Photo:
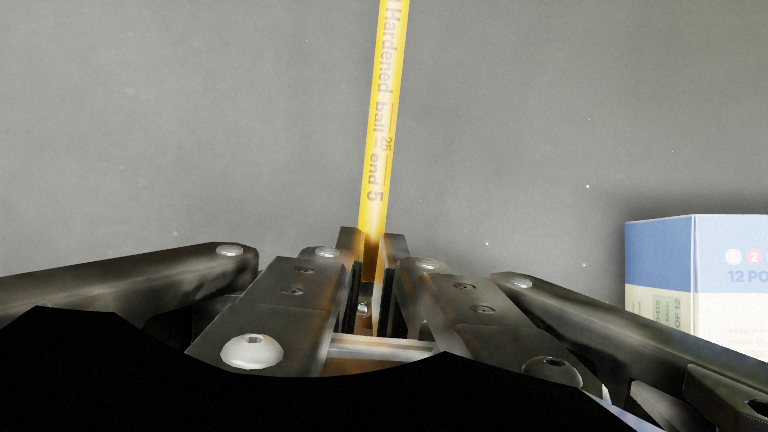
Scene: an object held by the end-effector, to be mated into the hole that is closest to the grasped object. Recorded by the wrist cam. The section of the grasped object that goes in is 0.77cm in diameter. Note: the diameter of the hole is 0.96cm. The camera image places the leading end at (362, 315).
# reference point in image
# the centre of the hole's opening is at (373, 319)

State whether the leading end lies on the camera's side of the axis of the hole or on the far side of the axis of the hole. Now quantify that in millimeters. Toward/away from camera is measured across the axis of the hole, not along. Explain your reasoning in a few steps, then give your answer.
Leading end at (362, 315), hole at (373, 319)
Gap along the axis ≈ 1.5 mm
Pushed straight in, it lands at (362, 319)
Its miss has a component of 1.2 px away from the camera
Scale that way ≈ 1.9 px/mm
Offset = 1.2 / 1.9 = 0.6 mm
Final answer: 0.6 mm to the far side

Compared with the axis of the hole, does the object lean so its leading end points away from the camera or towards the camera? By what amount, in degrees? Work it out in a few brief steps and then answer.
If it were straight, the object would be seen about 57° from end-on
It's seen about 69° from end-on
Its rear end leans 69 - 57 = 12° away from the camera, so its leading end points towards the camera
Final answer: 12° towards

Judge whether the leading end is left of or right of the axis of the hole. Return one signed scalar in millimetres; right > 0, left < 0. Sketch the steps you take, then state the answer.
Leading end at (362, 315), hole at (373, 319)
Gap along the axis ≈ 1.5 mm
Pushed straight in, it lands at (362, 319)
Its miss has a component of 11.3 px left
Scale that way ≈ 3.41 px/mm
Offset = 11.3 / 3.41 = 3.3 mm
Final answer: -3.3

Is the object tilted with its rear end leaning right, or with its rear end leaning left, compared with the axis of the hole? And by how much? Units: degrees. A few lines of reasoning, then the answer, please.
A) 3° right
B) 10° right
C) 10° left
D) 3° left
Leading end at (362, 315)
50 mm back along its center line: (379, 143)
If it were straight, that would be at (346, 148)
The difference has a component of 33.8 px right
At about 3.76 px/mm, that's 33.8 / 3.76 = 9.0 mm
Its rear end leans asin(9.0 / 50) = 10° that way, so its leading end points left
Final answer: B

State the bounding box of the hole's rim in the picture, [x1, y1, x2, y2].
[357, 310, 390, 329]

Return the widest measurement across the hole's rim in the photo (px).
32

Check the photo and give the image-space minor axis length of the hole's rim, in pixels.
18

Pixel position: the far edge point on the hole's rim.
(373, 311)

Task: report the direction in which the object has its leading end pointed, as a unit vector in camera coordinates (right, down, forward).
[-0.10, 0.98, 0.16]

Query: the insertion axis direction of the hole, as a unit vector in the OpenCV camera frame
[0.06, 0.93, 0.37]
